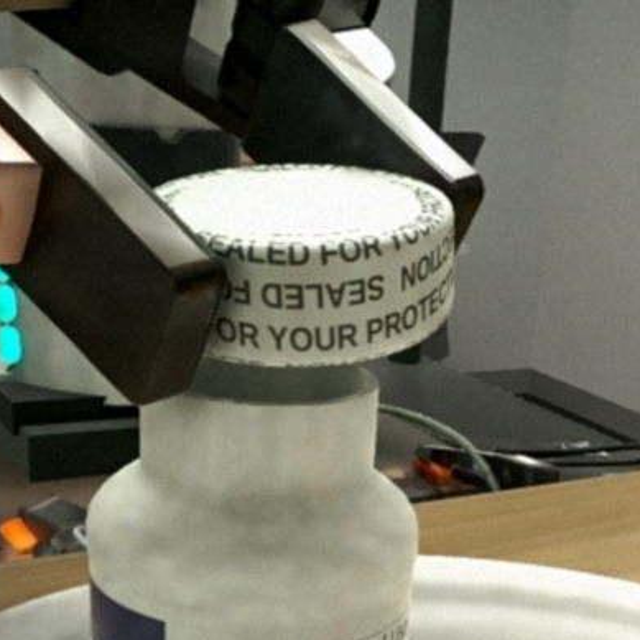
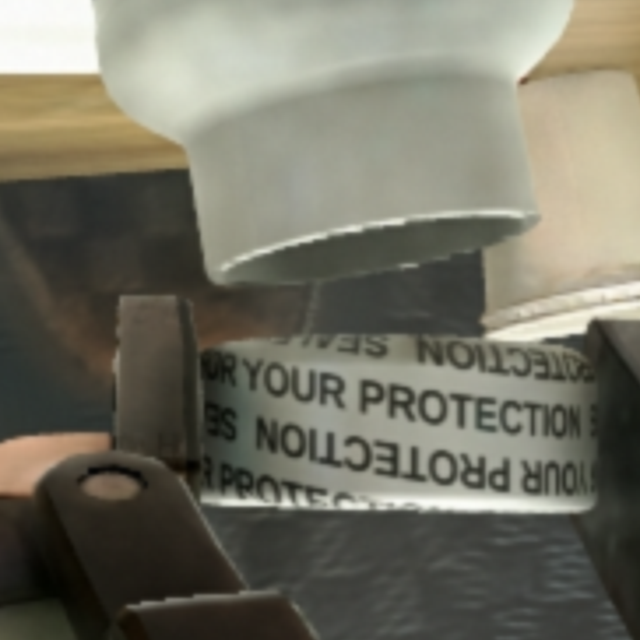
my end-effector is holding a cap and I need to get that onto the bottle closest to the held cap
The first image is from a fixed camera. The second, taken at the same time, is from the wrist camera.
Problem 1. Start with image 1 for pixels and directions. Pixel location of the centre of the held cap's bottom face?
(303,315)
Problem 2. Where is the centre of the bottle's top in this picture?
(261,372)
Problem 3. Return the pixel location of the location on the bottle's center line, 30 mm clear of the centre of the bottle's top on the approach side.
(269,144)
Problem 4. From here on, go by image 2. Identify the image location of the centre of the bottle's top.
(372,252)
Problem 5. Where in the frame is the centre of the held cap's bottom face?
(388,351)
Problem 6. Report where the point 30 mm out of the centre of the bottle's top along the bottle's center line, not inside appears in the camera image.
(427,565)
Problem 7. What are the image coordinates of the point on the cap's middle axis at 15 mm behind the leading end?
(387,504)
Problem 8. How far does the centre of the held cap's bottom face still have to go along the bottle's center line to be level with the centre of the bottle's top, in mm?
9.1 mm
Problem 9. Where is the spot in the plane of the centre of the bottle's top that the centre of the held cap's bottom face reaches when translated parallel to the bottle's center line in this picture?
(372,261)
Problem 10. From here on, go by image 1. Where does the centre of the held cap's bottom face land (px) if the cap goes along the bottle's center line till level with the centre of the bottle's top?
(300,382)
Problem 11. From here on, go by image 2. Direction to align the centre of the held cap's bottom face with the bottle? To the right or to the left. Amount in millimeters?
right, 0.2 mm
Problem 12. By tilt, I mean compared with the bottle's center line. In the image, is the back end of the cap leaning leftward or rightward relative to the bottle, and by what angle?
Leftward, 10°
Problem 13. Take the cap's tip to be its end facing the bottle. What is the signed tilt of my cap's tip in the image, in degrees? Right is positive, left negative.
10°
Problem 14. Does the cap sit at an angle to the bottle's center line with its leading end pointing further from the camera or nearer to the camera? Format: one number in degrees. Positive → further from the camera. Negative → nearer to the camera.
0
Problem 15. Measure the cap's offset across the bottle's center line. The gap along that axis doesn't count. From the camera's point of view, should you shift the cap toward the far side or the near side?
The near side
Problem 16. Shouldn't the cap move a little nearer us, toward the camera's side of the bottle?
Yes
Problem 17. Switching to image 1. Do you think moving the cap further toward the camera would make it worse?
Yes
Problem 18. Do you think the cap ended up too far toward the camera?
Yes
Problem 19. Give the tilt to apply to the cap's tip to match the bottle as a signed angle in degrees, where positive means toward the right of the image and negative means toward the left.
-6°
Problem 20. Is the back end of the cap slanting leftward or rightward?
It slants leftward.
